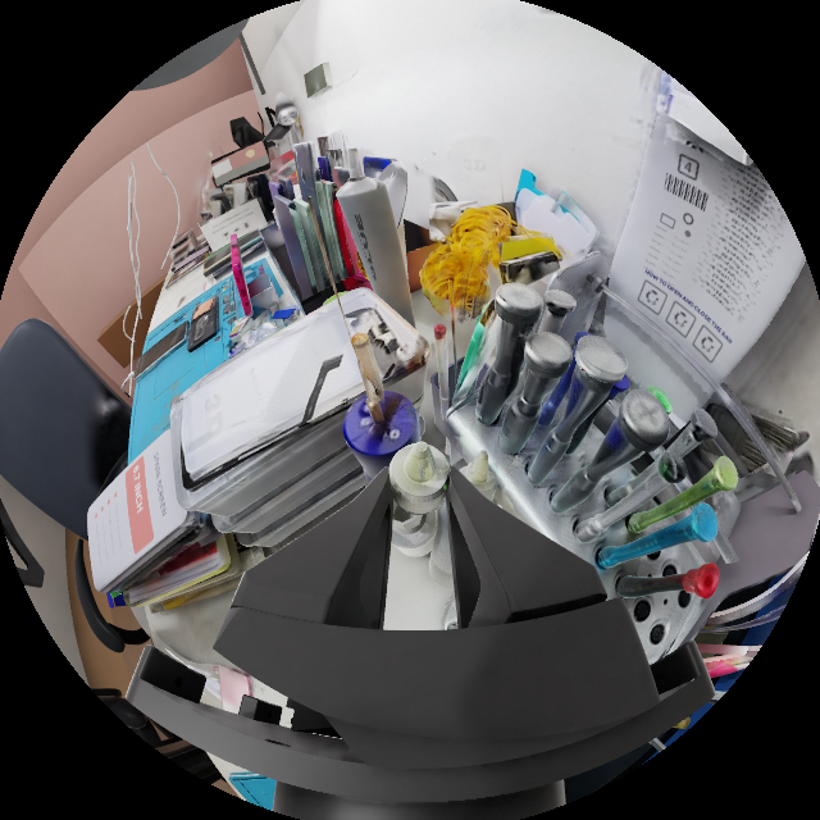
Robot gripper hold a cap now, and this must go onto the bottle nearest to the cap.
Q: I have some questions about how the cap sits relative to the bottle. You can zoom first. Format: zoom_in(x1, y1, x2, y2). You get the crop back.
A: zoom_in(370, 410, 500, 540)
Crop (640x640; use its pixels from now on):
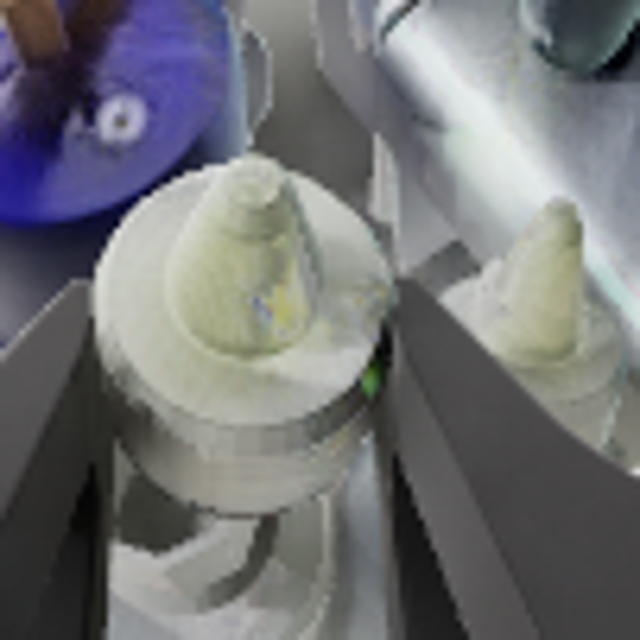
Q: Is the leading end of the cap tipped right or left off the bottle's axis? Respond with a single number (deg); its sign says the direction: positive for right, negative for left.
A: -6.0
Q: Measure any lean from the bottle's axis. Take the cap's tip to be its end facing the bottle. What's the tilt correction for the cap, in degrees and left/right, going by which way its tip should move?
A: 6.0° right
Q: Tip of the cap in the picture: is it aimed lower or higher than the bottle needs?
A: lower
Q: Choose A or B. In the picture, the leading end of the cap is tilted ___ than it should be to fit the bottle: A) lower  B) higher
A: A
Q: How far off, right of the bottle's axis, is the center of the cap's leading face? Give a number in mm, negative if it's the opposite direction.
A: +10.8
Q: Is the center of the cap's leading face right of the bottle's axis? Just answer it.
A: Yes
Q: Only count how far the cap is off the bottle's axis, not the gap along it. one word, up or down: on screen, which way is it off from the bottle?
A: up
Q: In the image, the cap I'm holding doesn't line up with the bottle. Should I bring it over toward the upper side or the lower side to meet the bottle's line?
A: lower
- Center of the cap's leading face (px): [237, 393]
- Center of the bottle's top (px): [155, 483]
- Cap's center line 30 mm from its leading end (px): [240, 239]
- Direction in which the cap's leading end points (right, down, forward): [0.02, 0.58, 0.81]
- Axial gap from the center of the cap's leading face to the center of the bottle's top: 25.3 mm
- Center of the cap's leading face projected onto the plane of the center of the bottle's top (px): [262, 463]
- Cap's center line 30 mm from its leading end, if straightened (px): [193, 263]
